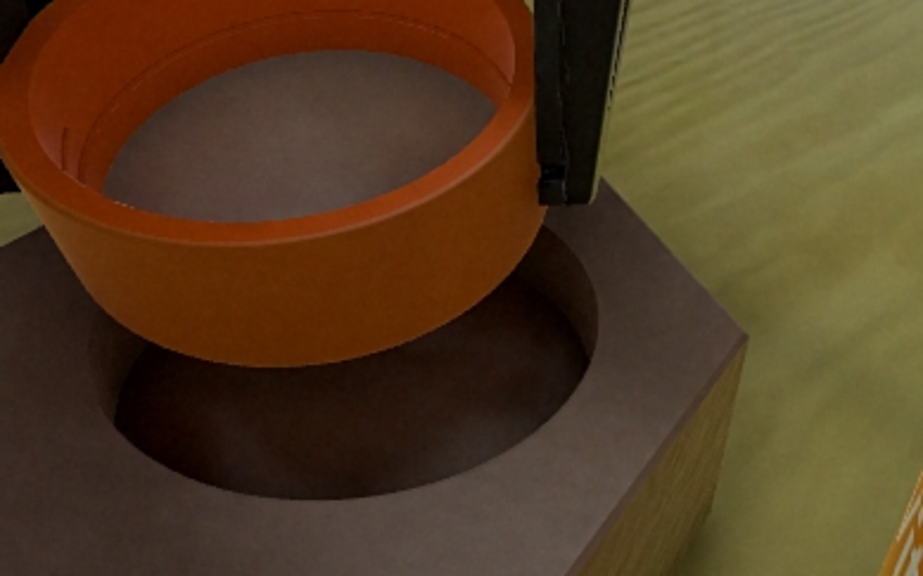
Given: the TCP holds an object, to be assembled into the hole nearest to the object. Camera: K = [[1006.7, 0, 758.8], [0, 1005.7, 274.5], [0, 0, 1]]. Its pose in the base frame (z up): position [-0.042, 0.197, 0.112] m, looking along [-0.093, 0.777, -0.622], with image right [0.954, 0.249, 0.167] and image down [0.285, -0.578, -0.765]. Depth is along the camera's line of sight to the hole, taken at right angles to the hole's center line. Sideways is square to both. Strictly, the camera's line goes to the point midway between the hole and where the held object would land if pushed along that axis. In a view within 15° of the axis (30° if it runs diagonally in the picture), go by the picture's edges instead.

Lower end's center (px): (325, 190)
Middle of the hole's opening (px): (362, 310)
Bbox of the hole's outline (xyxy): [89, 177, 598, 500]
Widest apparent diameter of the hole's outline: 512 px
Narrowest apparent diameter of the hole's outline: 320 px
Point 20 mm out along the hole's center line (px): (346, 156)
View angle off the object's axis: 46°
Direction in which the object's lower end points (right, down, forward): [-0.11, 0.64, 0.76]
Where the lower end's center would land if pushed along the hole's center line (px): (331, 238)
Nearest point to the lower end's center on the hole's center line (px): (357, 262)

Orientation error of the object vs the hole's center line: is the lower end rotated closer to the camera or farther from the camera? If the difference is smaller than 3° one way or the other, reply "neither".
Farther

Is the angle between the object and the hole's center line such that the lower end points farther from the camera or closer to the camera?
Farther

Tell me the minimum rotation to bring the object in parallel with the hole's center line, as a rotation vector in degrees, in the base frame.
[-11, 0, 0]

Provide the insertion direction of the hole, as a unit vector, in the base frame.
[0.00, 0.00, -1.00]

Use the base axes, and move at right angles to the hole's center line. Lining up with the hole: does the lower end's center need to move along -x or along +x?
+x

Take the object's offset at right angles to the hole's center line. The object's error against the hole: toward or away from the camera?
Away

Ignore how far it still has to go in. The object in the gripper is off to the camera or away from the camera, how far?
Away from the camera, 13 mm.

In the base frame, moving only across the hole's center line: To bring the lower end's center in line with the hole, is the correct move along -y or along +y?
-y
